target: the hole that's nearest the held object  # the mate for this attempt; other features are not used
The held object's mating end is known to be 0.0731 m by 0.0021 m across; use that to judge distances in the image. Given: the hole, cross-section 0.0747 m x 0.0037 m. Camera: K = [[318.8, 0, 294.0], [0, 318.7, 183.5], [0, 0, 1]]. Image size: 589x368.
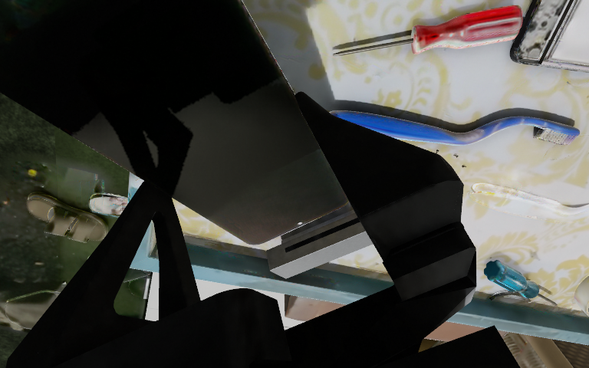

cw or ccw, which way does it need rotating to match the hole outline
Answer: cw
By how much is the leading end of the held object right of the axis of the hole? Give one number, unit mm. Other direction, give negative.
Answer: -10
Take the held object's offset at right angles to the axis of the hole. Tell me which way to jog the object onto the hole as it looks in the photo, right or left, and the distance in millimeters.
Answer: Right, 10 millimeters
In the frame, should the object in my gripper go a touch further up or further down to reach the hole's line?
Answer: up
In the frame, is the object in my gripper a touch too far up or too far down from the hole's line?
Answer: down
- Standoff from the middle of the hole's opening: 32 mm
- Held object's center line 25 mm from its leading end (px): (286,208)
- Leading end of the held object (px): (302,224)
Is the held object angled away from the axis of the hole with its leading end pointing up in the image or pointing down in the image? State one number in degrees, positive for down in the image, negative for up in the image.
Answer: 1.3
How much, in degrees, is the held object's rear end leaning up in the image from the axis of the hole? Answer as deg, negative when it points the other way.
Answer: 1.3
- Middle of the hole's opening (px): (331,231)
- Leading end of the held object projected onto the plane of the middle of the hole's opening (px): (318,239)
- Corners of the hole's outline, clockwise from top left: (284,248), (379,208), (381,213), (285,252)
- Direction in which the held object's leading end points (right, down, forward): [0.39, 0.47, 0.79]
